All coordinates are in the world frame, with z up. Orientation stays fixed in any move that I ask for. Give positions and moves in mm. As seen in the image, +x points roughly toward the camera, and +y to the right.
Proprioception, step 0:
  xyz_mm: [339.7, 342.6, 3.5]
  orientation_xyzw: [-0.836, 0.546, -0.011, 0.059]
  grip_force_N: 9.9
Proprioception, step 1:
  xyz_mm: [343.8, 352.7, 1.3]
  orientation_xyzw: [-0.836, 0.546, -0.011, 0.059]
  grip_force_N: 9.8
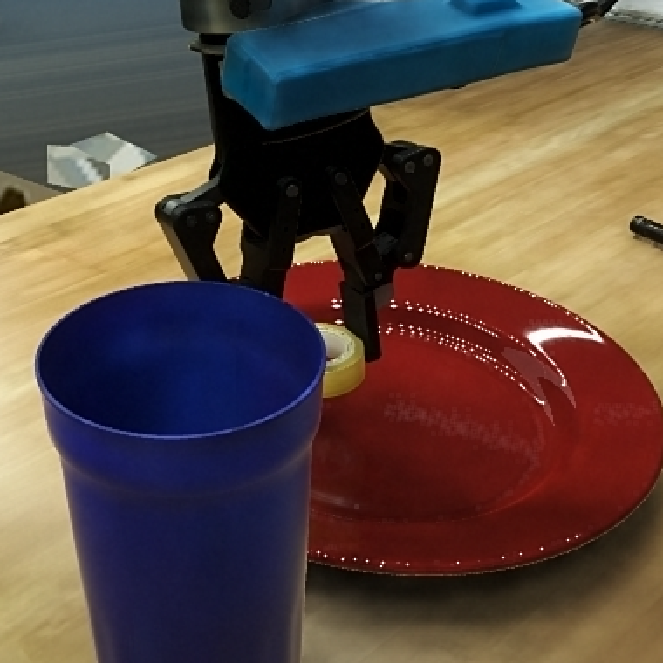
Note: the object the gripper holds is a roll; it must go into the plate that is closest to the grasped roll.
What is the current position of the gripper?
[343.8, 352.7, 1.3]
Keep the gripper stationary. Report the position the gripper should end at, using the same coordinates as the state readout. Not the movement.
[343.8, 352.7, 1.3]
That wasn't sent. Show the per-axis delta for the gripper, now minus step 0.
[4.1, 10.1, -2.2]
